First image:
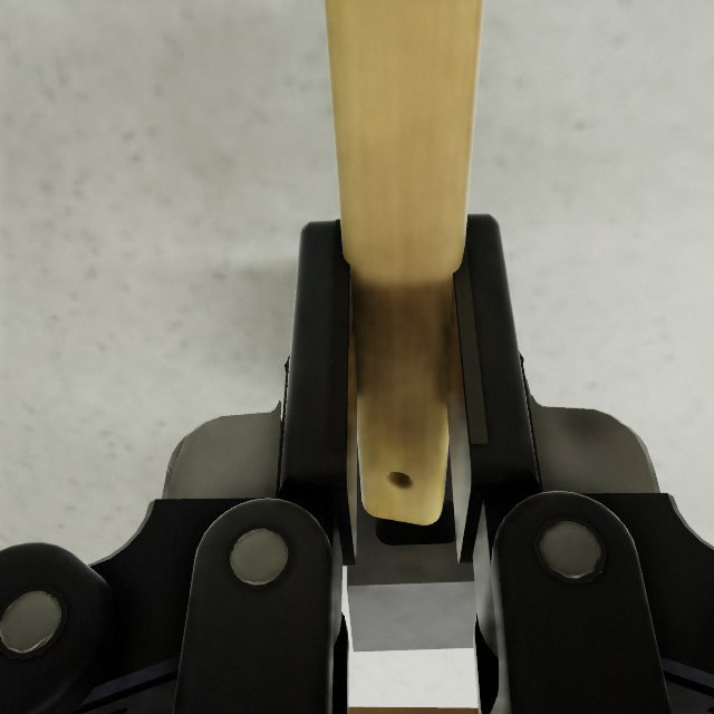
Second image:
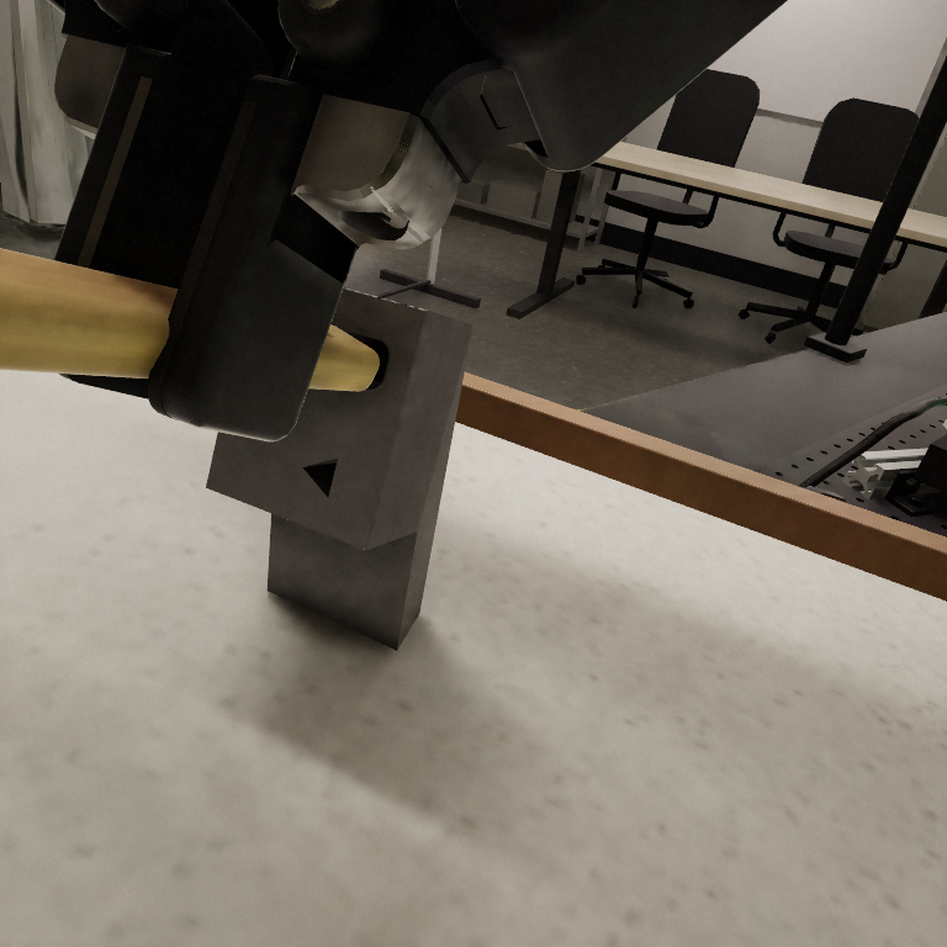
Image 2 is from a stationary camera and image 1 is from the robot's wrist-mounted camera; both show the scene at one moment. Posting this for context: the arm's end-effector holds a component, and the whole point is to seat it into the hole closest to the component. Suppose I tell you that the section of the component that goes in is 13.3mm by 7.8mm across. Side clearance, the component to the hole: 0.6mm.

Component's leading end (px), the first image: [403, 507]
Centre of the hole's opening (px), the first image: [417, 521]
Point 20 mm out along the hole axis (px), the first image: [419, 448]
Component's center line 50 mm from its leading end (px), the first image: [404, 269]
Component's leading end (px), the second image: [350, 359]
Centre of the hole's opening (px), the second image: [351, 358]
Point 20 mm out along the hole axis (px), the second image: [289, 349]
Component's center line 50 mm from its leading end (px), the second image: [136, 326]
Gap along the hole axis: 4.7 mm
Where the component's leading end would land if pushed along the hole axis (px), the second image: [363, 360]
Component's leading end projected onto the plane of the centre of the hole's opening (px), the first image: [403, 522]
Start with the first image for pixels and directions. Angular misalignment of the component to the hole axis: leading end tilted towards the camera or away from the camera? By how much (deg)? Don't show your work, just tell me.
0°
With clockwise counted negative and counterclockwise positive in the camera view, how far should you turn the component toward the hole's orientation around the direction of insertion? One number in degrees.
+14°
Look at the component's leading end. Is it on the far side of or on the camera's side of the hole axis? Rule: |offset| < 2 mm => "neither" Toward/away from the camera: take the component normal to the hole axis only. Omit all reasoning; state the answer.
neither
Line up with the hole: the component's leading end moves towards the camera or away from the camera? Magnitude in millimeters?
Away, 0.4 mm
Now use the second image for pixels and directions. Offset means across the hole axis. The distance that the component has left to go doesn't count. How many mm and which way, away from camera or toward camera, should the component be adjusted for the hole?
2.5 mm away from the camera.
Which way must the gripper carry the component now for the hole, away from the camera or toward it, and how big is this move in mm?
Away from the camera, 2.5 mm.
